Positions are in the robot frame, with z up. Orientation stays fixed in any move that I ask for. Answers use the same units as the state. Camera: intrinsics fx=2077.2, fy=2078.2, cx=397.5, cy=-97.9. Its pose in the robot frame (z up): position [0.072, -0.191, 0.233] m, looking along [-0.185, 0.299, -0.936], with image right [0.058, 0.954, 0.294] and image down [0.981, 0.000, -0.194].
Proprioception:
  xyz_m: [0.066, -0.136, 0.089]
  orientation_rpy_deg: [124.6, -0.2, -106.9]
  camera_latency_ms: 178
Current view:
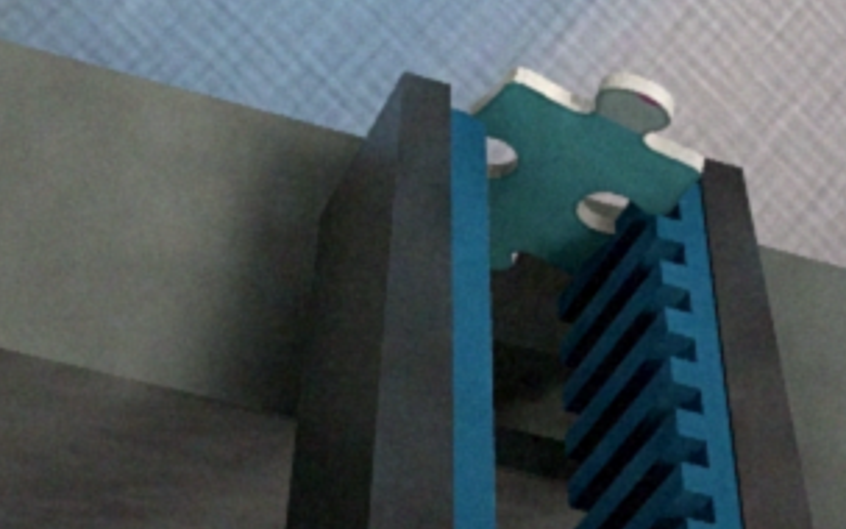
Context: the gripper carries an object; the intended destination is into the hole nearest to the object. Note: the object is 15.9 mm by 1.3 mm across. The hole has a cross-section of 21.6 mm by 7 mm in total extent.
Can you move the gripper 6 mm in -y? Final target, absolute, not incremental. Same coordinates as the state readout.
[0.066, -0.142, 0.089]

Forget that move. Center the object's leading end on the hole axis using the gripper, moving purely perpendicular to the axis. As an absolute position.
[0.077, -0.125, 0.093]

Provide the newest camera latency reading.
178 ms
